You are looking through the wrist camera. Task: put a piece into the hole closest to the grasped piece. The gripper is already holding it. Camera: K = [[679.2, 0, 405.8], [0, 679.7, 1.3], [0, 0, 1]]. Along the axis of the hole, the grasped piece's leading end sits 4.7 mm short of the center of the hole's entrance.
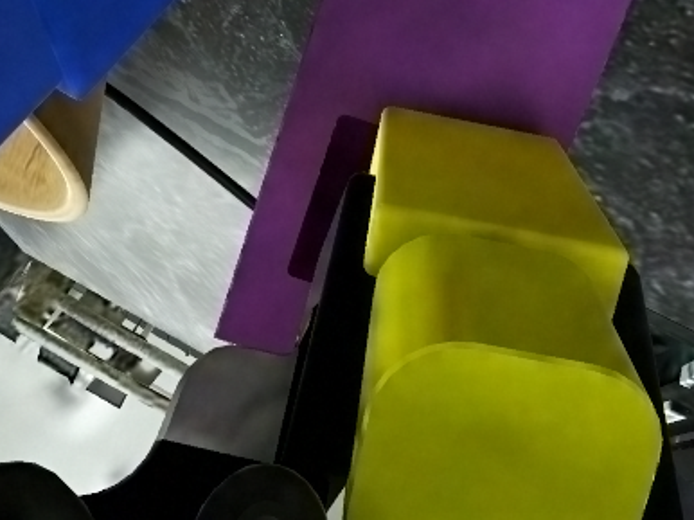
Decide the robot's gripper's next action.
Tilt the piece's back end 2.2 degrees to the left and 2.5 degrees further from the camera, pivoting on its leading end. Twist it 6.8 degrees clockwise, as seen from its back end. Move the piece 10 mm to the left and 6 mm further from the camera. Then push it straight in.
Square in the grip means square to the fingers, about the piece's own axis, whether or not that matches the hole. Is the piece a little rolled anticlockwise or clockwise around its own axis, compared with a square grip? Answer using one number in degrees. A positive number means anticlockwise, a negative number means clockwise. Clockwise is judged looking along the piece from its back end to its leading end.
8.6
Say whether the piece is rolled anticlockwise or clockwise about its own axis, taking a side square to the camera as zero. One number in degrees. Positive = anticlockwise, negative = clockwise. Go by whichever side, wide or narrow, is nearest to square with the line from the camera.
-21.5
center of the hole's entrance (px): [399, 224]
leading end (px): [453, 205]
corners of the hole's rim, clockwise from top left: [339, 112], [519, 171], [456, 328], [285, 274]
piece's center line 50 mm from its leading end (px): [490, 423]
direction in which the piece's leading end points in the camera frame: [-0.01, -0.16, 0.99]
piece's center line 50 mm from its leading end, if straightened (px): [471, 440]
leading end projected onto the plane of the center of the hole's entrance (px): [452, 192]
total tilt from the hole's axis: 3.3 degrees
